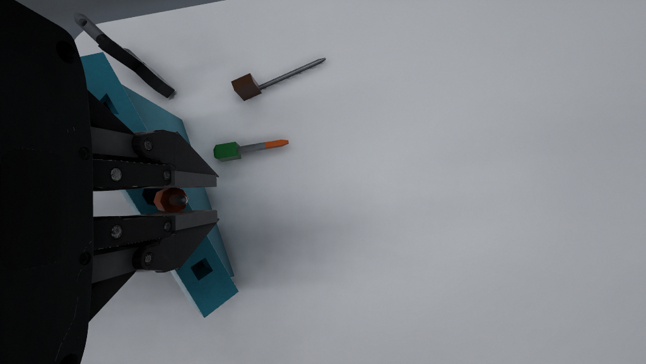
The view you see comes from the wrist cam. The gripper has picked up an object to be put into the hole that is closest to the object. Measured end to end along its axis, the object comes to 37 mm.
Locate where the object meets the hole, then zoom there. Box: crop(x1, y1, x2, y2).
crop(100, 150, 200, 250)
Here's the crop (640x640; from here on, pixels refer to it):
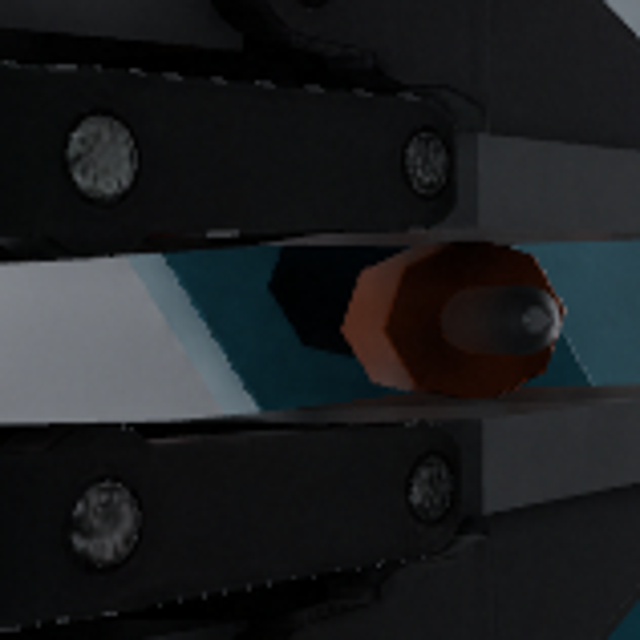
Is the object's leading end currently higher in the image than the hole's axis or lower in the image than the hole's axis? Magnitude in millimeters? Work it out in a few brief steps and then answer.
Leading end at (428, 320), hole at (366, 278)
Gap along the axis ≈ 16.5 mm
Pushed straight in, it lands at (391, 320)
Its miss has a component of 42.4 px down in the image
Scale that way ≈ 11.14 px/mm
Offset = 42.4 / 11.14 = 3.8 mm
=> 3.8 mm lower
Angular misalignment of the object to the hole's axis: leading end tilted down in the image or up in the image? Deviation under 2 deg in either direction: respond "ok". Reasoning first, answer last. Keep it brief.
Leading end at (428, 320)
30 mm back along its center line: (515, 319)
If it were straight, that would be at (512, 319)
The difference has a component of 0.1 px down in the image
At about 14.03 px/mm, that's 0.1 / 14.03 = 0.0 mm
Its back end leans asin(0.0 / 30) = 0° that way
=> ok
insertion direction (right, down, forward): [-0.60, 0.05, 0.80]
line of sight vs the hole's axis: 9 deg
